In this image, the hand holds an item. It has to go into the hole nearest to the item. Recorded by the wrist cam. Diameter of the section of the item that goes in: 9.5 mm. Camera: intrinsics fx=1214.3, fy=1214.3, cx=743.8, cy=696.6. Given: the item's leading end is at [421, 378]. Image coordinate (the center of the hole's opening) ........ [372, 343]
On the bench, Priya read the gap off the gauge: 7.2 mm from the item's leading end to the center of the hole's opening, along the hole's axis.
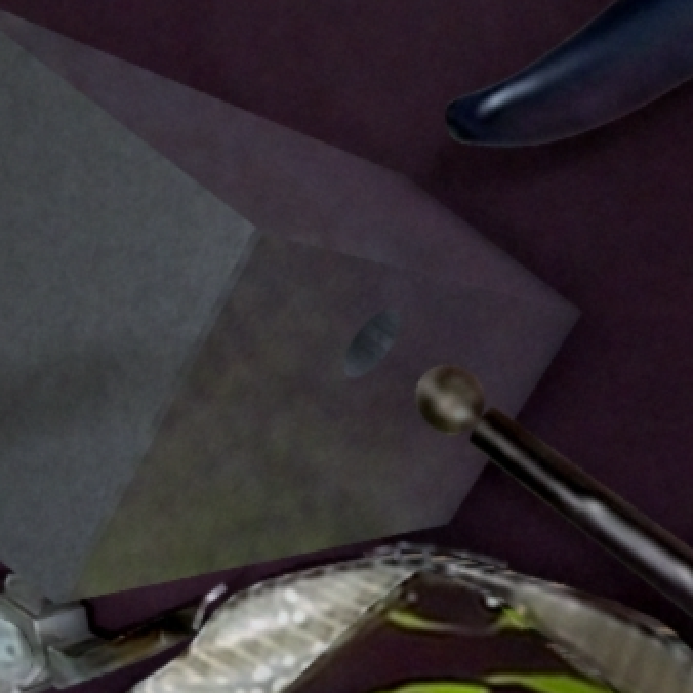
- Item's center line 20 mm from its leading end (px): [540, 465]
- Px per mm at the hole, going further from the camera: 3.2
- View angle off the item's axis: 81°
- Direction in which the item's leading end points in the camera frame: [-0.80, -0.57, -0.19]
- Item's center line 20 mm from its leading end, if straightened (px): [534, 465]
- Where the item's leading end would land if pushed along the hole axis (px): [381, 347]
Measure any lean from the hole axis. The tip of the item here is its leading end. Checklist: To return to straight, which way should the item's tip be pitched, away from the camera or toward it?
The tip should be pitched 12° away from the camera.
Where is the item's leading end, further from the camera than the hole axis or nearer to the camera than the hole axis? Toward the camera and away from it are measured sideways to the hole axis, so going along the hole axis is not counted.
Further
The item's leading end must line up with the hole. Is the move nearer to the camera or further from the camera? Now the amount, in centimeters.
Nearer, 0.3 cm
